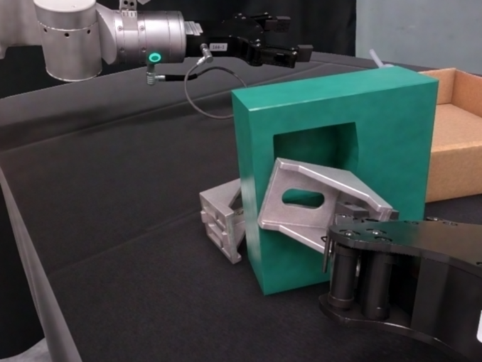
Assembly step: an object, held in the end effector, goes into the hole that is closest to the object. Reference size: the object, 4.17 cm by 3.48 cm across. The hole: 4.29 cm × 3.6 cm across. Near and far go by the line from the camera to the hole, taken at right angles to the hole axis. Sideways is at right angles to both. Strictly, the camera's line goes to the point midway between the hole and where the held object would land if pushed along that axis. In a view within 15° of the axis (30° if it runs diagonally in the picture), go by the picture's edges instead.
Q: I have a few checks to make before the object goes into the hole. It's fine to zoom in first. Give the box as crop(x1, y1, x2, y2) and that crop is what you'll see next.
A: crop(220, 70, 460, 310)
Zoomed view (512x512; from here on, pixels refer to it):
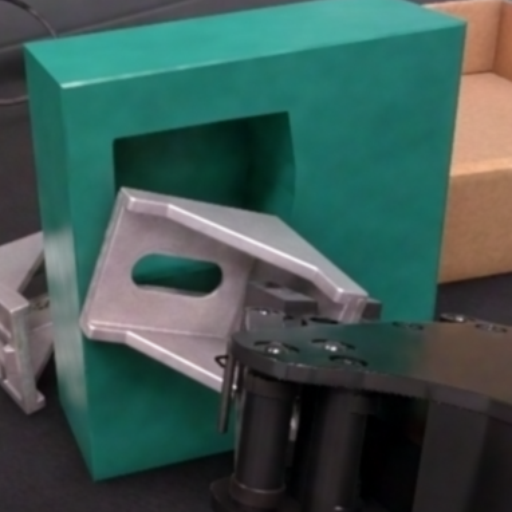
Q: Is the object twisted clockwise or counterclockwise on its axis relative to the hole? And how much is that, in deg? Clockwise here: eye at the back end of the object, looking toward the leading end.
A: 20 deg clockwise
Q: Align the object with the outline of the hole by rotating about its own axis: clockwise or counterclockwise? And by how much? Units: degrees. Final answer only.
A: 20 deg counterclockwise
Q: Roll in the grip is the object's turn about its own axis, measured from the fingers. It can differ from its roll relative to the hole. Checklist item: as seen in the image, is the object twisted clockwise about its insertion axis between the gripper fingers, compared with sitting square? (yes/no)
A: Yes
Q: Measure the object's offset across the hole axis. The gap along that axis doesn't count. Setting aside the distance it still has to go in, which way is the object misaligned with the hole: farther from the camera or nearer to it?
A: Farther
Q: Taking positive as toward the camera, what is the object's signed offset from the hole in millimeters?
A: -8 mm
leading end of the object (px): (177, 265)
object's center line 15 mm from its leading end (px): (201, 296)
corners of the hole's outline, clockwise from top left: (111, 138), (297, 107), (292, 251), (120, 285)
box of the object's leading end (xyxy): [100, 239, 250, 289]
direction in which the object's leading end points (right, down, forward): [-0.22, -0.42, 0.88]
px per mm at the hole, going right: 4.5
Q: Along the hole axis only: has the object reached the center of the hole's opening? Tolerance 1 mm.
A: yes
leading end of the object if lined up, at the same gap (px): (208, 199)
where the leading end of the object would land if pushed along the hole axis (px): (176, 264)
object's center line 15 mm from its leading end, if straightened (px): (201, 295)
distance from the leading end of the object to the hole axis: 1.7 cm
